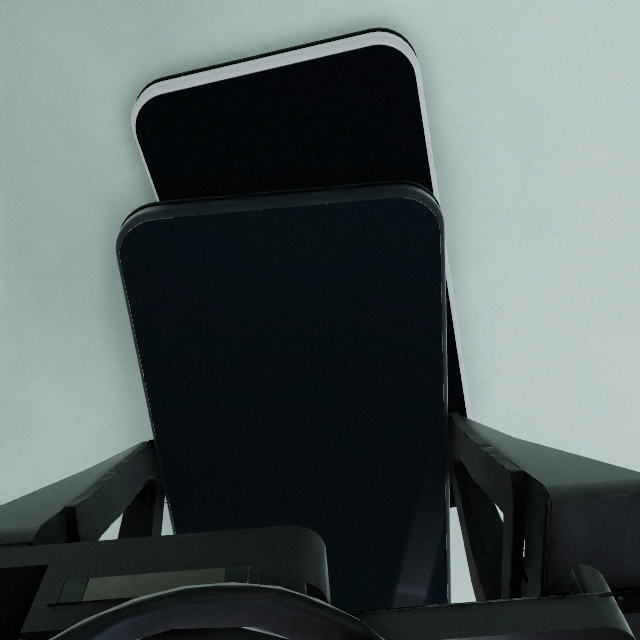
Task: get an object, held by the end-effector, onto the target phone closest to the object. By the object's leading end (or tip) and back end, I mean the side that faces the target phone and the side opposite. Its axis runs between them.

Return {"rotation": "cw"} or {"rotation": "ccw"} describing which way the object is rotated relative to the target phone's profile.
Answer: {"rotation": "cw"}

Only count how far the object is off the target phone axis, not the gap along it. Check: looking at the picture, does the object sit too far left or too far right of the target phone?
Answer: Too far left

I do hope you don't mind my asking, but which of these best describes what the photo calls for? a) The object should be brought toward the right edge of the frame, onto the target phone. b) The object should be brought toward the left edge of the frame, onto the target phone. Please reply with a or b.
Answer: a

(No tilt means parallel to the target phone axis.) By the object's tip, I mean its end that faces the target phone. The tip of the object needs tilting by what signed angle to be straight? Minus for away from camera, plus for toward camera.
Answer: +7°

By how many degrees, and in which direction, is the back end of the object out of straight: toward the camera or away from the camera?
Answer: 7°, toward the camera

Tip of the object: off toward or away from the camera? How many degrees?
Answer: Away, 7°

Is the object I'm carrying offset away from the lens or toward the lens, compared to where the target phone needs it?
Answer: It's offset away from the lens.

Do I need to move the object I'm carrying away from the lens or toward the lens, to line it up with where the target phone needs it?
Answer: I need to move it toward the lens.
